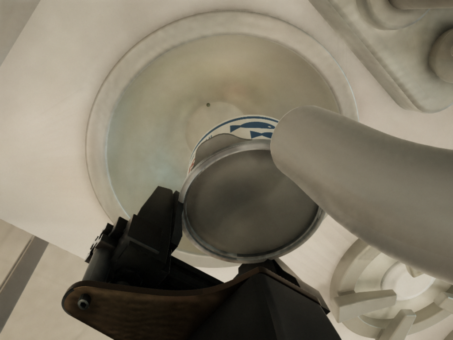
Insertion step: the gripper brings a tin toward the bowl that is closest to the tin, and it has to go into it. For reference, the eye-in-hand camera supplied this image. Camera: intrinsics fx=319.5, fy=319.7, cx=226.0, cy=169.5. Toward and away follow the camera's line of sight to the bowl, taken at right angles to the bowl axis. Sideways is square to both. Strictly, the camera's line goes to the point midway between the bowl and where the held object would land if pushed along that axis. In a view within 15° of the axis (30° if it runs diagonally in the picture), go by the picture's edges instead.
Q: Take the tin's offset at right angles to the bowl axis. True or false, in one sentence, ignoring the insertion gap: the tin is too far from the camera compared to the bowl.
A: False, it is not too far from the camera.
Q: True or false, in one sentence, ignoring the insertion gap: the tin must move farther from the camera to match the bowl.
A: True, it must move farther from the camera.
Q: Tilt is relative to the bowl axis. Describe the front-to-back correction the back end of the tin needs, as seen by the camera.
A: Leaning toward the camera
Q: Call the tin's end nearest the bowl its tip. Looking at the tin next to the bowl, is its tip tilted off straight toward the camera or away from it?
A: Its tip is tilted off toward the camera.
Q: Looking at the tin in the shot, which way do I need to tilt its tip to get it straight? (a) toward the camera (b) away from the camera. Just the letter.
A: b
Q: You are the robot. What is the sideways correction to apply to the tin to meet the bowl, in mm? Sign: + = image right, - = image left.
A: -7 mm
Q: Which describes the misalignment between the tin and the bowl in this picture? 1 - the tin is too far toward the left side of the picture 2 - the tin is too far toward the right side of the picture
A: 2
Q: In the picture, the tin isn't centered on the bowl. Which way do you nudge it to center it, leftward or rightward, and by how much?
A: Leftward, 7 mm
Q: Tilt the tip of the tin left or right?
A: Left
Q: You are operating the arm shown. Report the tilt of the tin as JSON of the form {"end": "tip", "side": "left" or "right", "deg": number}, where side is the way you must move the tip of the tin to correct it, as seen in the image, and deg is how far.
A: {"end": "tip", "side": "left", "deg": 9.6}
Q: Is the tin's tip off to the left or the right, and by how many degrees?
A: The right, 9.6°
